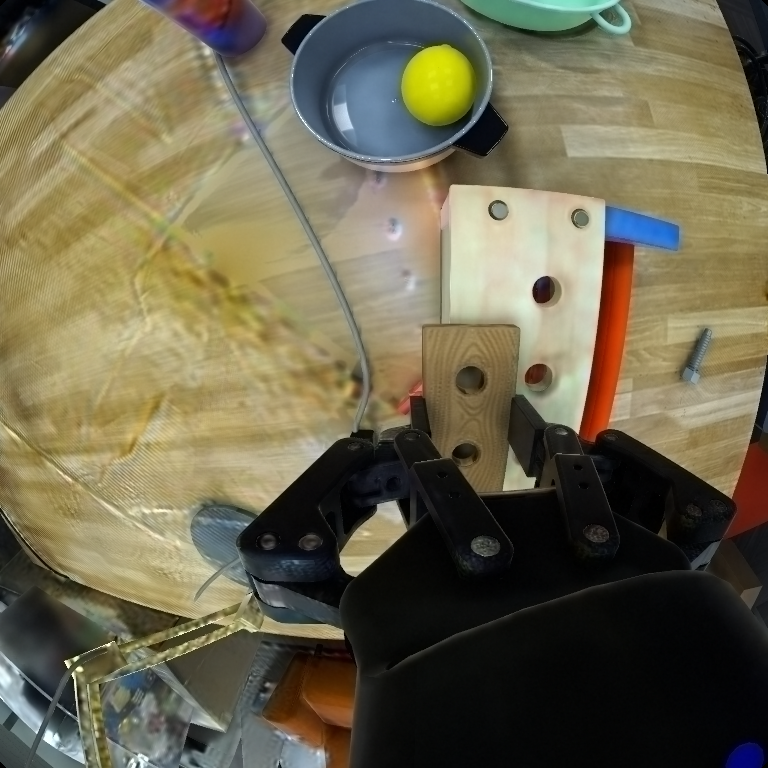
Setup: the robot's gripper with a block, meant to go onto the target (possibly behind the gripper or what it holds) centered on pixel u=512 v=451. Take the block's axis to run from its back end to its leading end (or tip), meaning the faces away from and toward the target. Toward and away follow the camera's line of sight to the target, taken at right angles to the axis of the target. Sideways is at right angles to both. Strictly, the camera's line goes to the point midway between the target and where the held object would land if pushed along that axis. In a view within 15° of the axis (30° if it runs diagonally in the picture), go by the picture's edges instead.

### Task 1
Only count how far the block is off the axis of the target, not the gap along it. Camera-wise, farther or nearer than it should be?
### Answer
Nearer
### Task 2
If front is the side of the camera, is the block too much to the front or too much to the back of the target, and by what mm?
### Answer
Too much to the front, 30 mm.
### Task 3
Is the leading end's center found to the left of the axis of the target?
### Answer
Yes
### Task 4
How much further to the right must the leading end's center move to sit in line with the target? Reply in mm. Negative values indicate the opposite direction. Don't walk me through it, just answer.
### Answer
17
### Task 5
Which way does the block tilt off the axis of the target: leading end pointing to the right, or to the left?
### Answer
Left
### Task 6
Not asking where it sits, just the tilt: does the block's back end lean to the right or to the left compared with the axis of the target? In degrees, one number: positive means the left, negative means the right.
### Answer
-4
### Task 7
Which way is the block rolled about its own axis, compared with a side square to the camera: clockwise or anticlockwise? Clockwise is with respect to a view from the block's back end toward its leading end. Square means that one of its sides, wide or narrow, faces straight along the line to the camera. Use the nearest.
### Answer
Clockwise
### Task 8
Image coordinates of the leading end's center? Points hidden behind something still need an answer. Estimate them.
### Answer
(465, 416)
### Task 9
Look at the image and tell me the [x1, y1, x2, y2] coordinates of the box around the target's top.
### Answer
[430, 183, 606, 597]
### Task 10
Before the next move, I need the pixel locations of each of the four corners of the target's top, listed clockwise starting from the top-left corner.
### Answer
(448, 183), (606, 198), (528, 596), (430, 597)
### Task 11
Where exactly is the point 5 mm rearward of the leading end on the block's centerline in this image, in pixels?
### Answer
(467, 420)
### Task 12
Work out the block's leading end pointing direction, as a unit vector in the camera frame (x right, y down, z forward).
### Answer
[0.05, -0.34, 0.94]
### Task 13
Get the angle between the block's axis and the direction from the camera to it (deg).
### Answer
26
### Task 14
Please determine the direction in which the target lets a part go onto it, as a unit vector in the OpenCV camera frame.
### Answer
[0.11, -0.37, 0.92]
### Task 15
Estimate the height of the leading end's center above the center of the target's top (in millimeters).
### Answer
5
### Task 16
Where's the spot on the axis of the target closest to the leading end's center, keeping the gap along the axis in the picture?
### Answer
(513, 456)
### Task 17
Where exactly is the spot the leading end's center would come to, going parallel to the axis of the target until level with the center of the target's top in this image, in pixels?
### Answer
(465, 411)
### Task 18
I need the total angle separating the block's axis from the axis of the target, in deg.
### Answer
4
